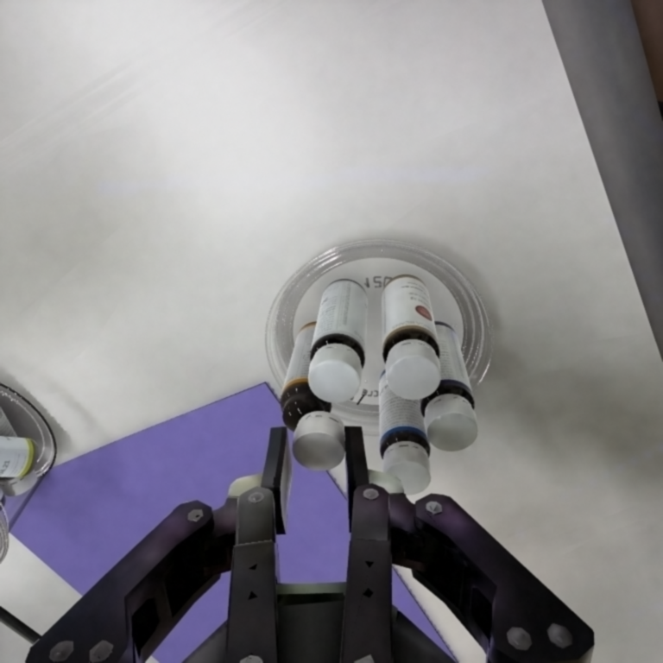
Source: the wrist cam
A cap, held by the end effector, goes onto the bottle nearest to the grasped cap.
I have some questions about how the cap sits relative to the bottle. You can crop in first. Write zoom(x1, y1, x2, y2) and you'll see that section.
zoom(230, 350, 370, 490)
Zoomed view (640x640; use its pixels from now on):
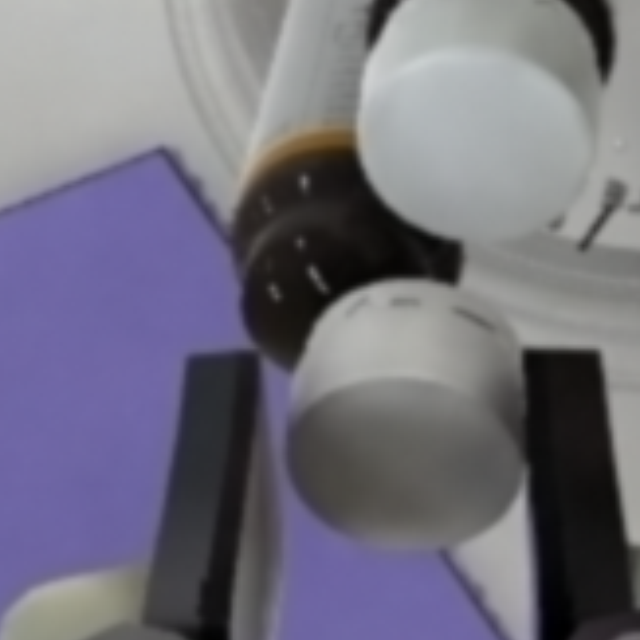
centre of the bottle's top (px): (333, 313)
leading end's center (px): (416, 364)
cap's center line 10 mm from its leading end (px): (406, 440)
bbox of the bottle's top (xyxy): [241, 238, 426, 385]
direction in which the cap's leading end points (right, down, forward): [0.07, -0.51, 0.86]
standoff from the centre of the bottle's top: 9 mm
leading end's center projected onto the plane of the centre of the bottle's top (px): (425, 304)
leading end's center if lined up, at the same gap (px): (321, 373)
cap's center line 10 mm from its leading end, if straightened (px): (405, 438)

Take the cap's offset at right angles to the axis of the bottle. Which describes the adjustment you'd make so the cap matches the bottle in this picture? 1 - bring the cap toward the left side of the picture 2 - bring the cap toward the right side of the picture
1

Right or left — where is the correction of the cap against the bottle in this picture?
Left

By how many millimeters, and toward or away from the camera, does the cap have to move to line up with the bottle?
3 mm away from the camera.

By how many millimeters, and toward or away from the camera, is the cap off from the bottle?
3 mm toward the camera.

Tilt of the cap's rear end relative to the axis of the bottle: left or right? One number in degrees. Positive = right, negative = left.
0.8
